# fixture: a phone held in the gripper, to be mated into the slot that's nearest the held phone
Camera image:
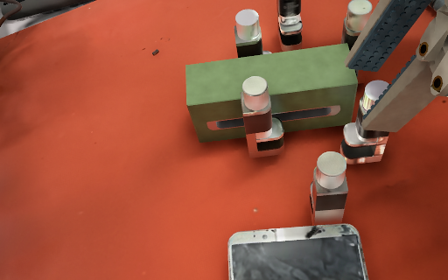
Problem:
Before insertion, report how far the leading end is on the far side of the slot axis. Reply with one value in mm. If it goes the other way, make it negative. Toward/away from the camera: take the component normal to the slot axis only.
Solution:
3
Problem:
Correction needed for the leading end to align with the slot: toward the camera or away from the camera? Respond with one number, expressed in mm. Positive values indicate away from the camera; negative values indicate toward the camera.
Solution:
-3
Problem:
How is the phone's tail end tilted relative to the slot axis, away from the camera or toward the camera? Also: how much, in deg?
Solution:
0°
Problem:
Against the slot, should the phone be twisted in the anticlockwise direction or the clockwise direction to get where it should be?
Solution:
anticlockwise
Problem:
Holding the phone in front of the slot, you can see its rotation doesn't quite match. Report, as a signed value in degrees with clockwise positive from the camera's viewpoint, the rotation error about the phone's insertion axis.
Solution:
+2 degrees
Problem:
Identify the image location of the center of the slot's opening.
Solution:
(273, 118)
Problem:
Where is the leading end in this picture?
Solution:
(291, 229)
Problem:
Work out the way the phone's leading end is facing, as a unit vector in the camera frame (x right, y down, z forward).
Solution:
[-0.04, -0.85, 0.53]
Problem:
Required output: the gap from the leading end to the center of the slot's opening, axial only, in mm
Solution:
78
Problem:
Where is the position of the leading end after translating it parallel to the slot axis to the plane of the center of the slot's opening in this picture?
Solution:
(275, 120)
